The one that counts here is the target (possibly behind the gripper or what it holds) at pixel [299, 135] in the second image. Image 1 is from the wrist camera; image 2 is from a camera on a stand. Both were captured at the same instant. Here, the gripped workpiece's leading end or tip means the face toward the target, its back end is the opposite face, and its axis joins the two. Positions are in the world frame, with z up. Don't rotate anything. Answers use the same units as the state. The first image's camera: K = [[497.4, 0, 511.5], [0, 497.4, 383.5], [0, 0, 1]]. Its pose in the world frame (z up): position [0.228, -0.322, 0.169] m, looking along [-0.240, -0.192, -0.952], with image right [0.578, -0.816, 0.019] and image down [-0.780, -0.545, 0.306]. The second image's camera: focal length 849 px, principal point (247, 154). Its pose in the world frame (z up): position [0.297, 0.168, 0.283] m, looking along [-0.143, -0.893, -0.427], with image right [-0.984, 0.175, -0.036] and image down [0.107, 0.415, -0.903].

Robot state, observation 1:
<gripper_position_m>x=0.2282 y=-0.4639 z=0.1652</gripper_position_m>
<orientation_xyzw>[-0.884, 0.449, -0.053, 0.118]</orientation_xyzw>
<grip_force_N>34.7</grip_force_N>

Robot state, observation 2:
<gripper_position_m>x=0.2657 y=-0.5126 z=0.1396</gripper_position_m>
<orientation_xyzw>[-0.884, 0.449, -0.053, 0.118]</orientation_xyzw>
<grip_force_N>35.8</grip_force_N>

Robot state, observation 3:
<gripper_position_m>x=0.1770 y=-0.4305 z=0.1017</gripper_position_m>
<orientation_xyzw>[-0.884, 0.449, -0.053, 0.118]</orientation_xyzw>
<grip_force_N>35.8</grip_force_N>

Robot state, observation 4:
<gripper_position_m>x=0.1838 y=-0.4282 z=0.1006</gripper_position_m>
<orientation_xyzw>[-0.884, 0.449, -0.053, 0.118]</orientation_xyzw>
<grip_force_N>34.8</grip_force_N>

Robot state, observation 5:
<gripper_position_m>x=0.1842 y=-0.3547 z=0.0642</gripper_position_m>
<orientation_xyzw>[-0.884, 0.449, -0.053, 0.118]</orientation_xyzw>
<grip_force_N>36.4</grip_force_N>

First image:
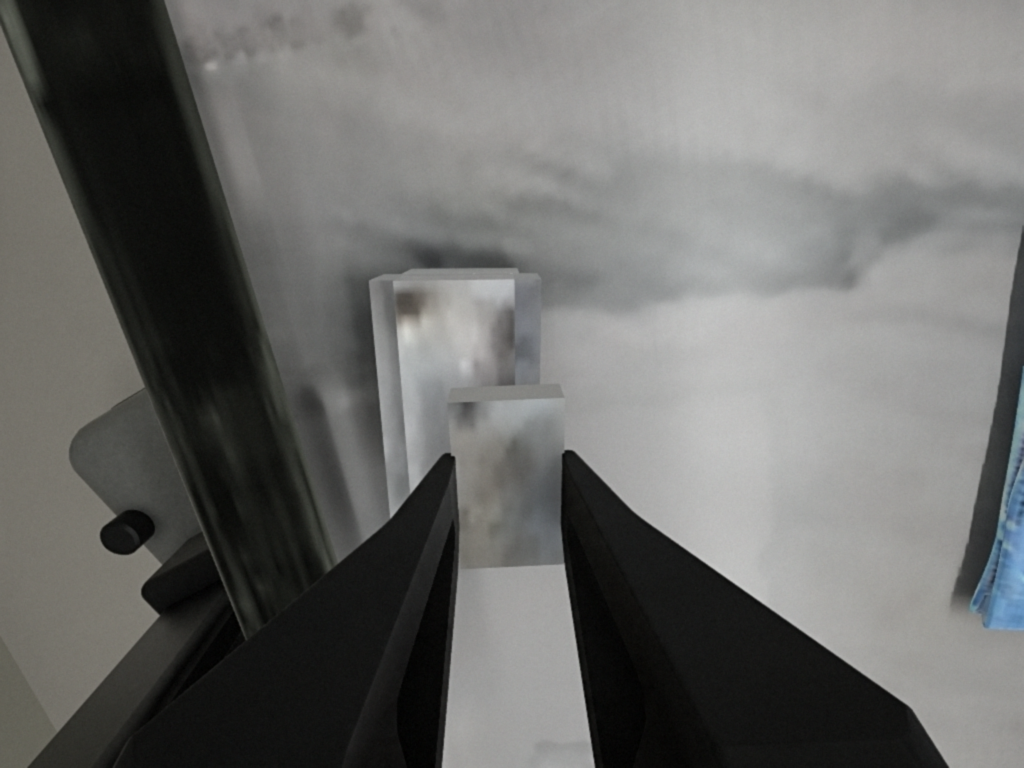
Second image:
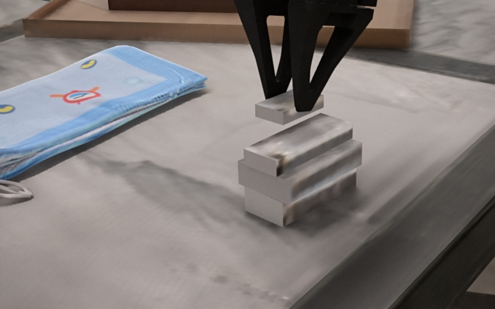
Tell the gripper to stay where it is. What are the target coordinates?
x=0.1842 y=-0.3547 z=0.0642
